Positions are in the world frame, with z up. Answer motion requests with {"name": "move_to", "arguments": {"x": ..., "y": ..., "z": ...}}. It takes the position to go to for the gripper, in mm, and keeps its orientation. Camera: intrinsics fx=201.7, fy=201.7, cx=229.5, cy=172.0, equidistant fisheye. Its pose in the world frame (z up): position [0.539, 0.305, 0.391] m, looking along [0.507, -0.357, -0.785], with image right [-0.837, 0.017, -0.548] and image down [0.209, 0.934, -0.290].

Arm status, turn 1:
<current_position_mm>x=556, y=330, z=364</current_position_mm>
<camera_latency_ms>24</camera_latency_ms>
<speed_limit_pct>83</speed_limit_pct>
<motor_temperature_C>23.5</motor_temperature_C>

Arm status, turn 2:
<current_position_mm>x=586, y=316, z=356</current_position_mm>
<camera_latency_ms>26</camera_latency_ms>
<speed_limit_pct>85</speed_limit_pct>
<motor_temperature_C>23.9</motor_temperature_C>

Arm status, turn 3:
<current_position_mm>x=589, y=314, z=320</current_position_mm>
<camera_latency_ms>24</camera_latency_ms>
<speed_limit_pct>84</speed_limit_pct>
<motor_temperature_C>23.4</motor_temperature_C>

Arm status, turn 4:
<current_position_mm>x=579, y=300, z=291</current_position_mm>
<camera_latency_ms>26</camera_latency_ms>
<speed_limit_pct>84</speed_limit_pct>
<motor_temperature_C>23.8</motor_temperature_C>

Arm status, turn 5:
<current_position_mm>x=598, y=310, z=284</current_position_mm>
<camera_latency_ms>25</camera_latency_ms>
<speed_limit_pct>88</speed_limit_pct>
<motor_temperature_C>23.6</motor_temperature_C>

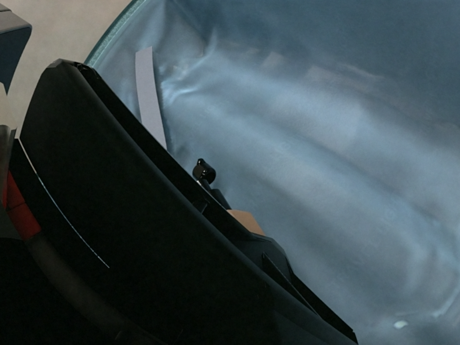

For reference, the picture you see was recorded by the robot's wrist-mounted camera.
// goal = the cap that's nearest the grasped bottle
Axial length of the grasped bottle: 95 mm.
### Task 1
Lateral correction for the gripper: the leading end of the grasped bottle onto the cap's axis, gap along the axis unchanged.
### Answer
{"name": "move_to", "arguments": {"x": 595, "y": 306, "z": 273}}
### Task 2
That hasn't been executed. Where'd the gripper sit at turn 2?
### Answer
x=586, y=316, z=356
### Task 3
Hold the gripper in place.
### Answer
{"name": "move_to", "arguments": {"x": 598, "y": 310, "z": 284}}
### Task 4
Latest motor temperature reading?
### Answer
23.6 C
